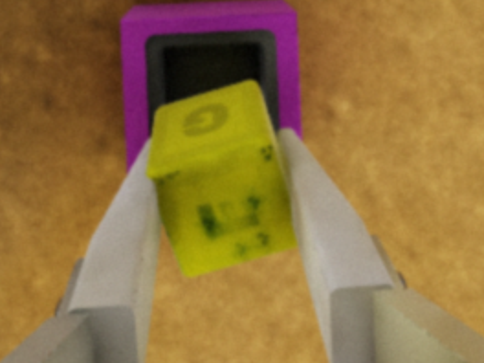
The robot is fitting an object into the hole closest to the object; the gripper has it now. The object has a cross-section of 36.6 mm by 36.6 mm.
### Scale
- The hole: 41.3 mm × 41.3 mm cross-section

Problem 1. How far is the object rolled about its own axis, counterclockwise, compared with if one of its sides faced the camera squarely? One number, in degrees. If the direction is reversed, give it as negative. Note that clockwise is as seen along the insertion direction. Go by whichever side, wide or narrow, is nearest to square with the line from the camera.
14
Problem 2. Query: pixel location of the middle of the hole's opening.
(213, 97)
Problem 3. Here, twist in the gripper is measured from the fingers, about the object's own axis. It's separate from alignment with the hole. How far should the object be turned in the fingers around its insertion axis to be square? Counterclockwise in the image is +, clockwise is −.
-14°
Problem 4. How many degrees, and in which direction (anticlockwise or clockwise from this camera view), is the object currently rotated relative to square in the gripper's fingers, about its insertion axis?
14°, anticlockwise
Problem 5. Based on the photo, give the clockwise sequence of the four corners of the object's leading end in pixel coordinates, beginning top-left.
(154, 105), (255, 75), (283, 164), (187, 193)
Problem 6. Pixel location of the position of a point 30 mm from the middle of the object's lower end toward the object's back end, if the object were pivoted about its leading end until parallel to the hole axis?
(223, 179)
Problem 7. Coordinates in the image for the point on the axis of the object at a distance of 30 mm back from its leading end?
(224, 197)
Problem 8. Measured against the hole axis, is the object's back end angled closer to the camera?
no
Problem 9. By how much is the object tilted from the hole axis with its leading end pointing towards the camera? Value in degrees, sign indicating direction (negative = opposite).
11
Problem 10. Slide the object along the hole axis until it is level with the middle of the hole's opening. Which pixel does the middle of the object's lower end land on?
(219, 115)
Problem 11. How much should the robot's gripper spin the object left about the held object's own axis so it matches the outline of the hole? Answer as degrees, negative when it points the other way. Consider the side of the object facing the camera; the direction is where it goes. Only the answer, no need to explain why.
-15
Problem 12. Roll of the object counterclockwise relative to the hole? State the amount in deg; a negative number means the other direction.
15
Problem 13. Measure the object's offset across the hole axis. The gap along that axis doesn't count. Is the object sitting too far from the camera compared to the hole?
Yes
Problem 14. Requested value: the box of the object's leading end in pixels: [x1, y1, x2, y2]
[154, 75, 283, 193]
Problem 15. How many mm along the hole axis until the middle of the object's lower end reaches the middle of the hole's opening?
19 mm
